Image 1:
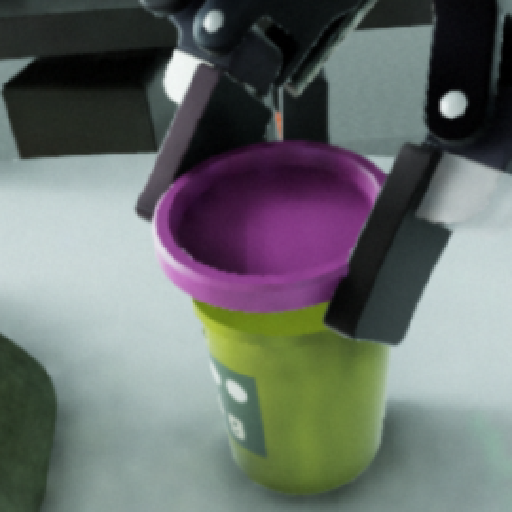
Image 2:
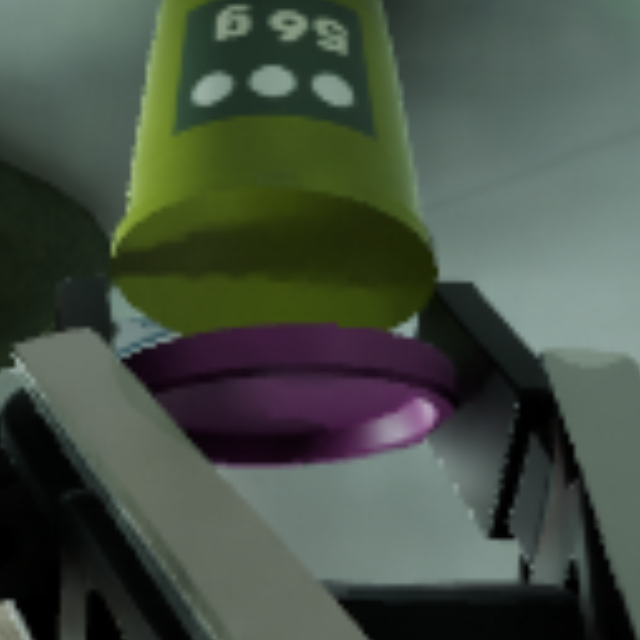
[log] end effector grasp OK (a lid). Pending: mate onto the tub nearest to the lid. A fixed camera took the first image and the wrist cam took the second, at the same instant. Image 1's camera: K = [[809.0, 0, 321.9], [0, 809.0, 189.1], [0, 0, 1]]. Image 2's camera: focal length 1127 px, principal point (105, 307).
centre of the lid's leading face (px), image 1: (278, 228)
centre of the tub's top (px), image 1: (295, 271)
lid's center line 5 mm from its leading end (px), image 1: (275, 209)
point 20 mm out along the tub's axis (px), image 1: (287, 189)
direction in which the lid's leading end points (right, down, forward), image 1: [0.06, 0.82, 0.58]
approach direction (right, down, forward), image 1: [0.07, 0.90, 0.44]
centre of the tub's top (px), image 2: (271, 280)
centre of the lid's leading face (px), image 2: (273, 384)
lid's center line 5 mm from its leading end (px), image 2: (275, 418)
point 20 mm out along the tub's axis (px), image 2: (266, 406)
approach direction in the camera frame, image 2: [0.10, -0.88, 0.47]
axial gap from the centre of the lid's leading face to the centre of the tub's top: 13.9 mm
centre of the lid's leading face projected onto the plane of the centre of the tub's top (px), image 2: (276, 299)
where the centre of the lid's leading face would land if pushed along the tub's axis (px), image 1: (284, 285)
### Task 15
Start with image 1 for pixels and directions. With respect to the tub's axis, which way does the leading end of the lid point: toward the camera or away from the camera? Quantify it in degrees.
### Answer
away, 9 degrees
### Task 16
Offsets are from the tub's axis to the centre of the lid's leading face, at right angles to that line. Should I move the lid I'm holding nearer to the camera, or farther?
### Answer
I should move it farther.
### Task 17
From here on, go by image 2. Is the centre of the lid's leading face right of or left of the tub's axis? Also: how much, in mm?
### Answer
right, 0.9 mm
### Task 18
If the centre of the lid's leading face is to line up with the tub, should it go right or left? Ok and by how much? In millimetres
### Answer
left, 0.9 mm
